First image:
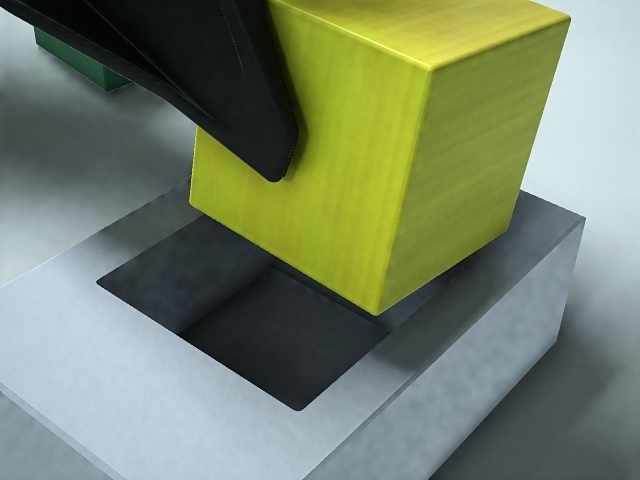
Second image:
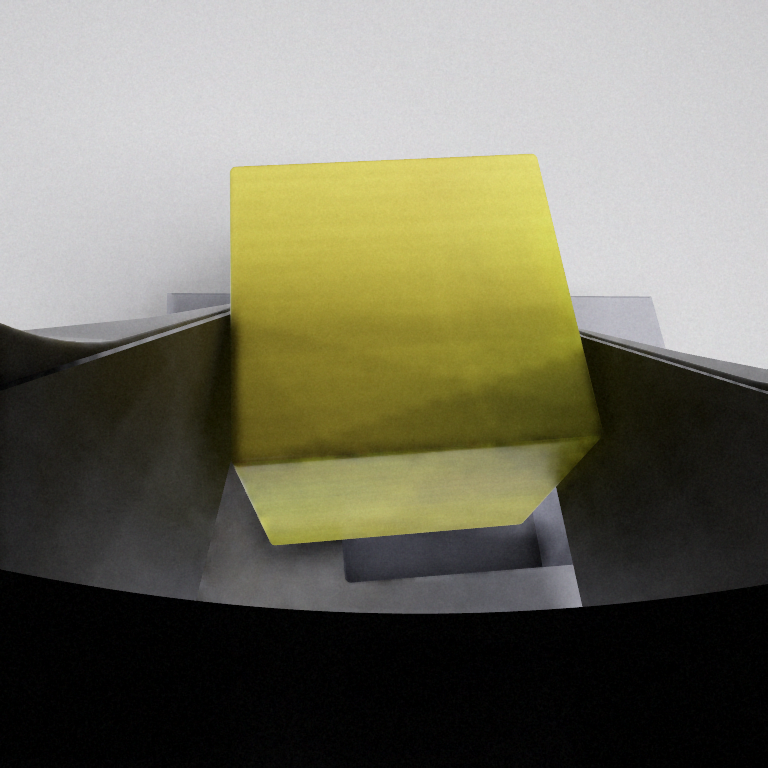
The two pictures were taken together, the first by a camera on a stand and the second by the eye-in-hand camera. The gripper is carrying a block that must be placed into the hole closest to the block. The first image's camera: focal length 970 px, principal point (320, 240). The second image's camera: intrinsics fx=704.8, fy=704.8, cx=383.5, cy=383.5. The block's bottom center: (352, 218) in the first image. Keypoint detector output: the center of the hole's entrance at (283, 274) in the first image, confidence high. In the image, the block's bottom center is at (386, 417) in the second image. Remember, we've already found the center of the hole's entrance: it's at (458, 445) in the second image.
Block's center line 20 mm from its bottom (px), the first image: (368, 135)
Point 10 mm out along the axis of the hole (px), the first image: (283, 236)
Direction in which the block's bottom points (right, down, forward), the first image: [-0.15, 0.84, 0.53]
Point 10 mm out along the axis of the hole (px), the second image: (472, 430)
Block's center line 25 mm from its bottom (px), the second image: (393, 364)
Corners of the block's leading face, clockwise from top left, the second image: (263, 321), (485, 308), (523, 525), (270, 546)
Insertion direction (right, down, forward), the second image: [-0.19, 0.39, 0.90]
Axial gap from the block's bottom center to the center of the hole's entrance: 7.2 mm
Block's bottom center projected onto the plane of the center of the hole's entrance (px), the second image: (380, 428)
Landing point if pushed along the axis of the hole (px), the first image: (350, 245)
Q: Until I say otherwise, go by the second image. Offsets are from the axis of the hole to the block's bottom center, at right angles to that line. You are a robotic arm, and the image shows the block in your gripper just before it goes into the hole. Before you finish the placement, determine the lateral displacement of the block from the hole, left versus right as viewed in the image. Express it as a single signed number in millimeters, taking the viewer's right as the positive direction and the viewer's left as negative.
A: -17.7 mm
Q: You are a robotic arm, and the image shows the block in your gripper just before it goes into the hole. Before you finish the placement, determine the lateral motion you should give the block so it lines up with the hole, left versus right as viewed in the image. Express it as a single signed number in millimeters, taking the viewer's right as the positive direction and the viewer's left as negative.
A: +17.7 mm
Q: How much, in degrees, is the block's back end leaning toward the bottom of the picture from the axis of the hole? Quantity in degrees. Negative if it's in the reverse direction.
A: -2
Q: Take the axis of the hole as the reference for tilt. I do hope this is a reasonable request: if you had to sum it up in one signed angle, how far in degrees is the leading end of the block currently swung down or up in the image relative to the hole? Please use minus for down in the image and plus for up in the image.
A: -2°
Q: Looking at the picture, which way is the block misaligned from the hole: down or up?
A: Up
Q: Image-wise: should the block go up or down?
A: Down
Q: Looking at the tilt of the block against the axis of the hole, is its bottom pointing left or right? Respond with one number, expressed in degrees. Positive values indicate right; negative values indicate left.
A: 8
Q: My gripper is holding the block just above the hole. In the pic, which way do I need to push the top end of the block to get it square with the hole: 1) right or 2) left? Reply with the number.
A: 1
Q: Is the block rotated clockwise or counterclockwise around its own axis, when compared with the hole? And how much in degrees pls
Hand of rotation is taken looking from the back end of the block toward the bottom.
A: 1° clockwise
